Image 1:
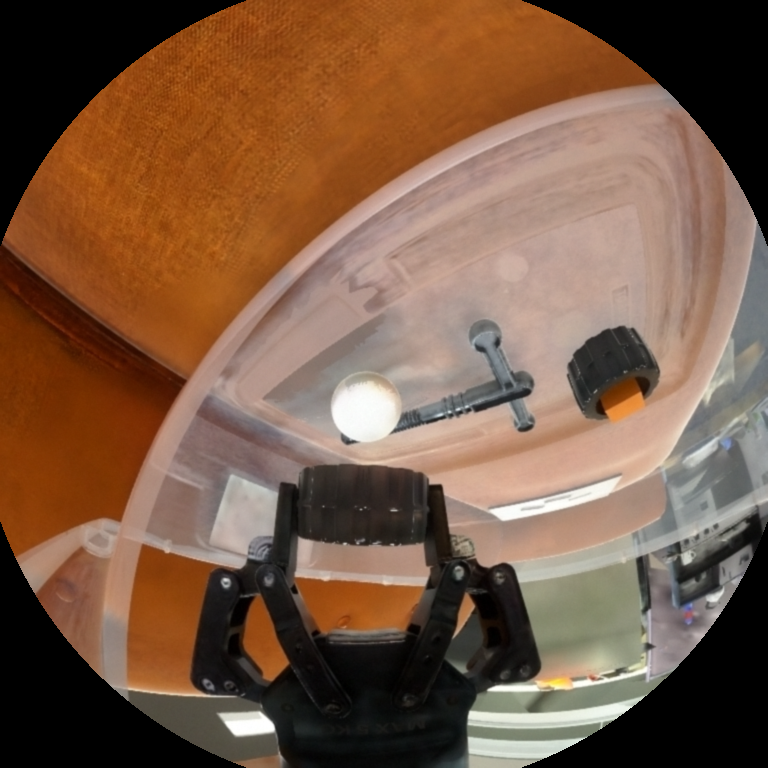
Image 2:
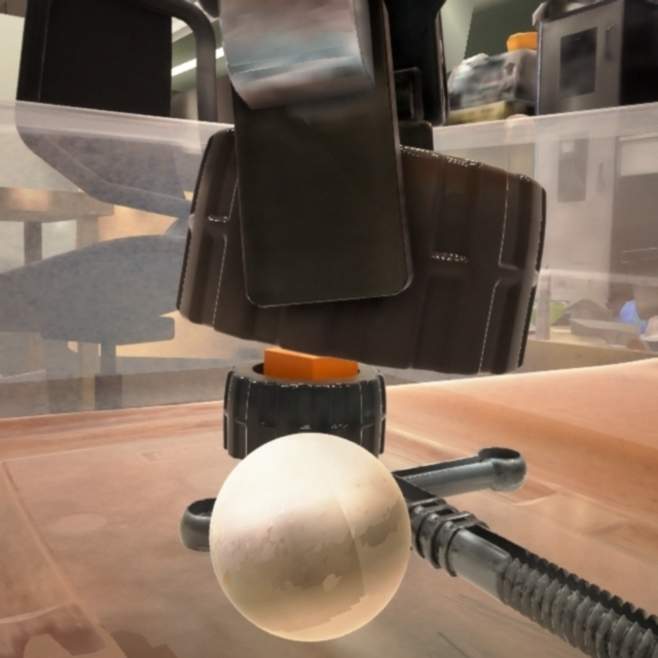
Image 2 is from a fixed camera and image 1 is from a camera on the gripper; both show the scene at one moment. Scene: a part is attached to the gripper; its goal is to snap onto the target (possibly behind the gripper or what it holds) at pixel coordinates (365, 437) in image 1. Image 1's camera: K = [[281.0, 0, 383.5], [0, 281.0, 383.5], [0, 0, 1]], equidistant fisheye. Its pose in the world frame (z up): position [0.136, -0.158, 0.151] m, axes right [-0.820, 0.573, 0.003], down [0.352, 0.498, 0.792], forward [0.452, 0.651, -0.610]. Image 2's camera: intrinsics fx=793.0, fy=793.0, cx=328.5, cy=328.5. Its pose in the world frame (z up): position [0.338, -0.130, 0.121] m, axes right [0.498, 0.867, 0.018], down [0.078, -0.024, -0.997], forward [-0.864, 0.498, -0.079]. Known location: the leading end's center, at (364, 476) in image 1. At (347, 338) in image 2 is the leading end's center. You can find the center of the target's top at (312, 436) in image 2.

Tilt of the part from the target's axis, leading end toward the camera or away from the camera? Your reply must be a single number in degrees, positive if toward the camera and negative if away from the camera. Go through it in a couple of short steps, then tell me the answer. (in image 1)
If it were straight, the part would be seen about 71° from end-on
It's seen about 80° from end-on
Its tail end leans 80 - 71 = 9° away from the camera, so its leading end points toward the camera
Answer: 9
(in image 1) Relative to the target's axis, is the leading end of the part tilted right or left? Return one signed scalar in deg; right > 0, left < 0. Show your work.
Leading end at (364, 476)
30 mm back along its center line: (361, 539)
If it were straight, that would be at (362, 538)
The difference has a component of 0.9 px left
At about 2.24 px/mm, that's 0.9 / 2.24 = 0.4 mm
Its tail end leans asin(0.4 / 30) = 1° that way, so its leading end points right
Answer: 1
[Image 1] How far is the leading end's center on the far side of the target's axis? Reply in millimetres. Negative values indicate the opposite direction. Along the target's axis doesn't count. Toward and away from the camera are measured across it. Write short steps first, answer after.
Image 1: leading end at (364, 476), target at (365, 437)
Image 2: leading end at (347, 338), target at (312, 436)
Let g be the gap along the axis, d the offset away from image 1's camera, and s the offset to the right in image 1
s ≈ 0.0 mm
In image 1 it looks 18.9 mm out along the axis: 0.89 g + 0.45 d = 18.9
In image 2 it looks 6.0 mm across the axis (right is positive): 0.98 d + 0.18 s = 6.0
Solving: g = 18.1 mm, d = 6.1 mm
Answer: 6.1
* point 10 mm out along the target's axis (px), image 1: (364, 456)
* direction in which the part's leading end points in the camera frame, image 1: [0.02, -0.87, 0.49]
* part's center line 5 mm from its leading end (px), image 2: (352, 310)
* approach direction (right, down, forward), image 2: [-0.02, 1.00, 0.08]
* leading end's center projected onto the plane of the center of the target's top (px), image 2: (345, 438)
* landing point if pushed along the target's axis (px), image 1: (365, 443)
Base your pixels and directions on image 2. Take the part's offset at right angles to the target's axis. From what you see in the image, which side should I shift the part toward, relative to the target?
The left
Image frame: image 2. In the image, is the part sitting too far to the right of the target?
Yes
